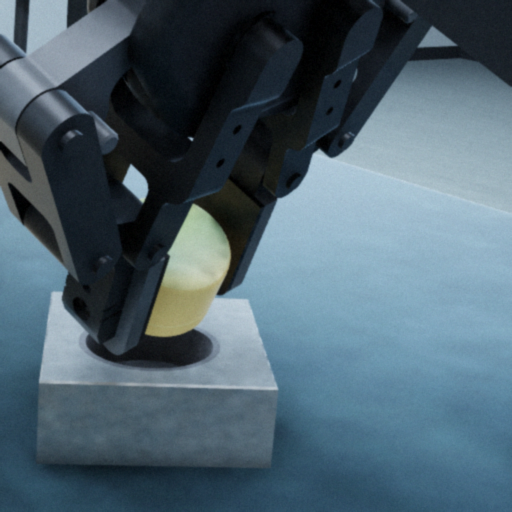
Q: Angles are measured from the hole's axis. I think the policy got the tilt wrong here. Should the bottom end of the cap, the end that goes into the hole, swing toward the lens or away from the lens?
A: toward
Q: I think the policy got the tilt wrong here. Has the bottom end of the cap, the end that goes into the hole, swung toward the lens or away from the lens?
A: away
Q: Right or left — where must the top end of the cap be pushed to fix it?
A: It must be pushed to the left.
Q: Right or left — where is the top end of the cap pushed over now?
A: It is pushed over to the right.
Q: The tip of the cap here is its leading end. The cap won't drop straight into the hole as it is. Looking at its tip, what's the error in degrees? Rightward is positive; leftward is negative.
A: -13.7°
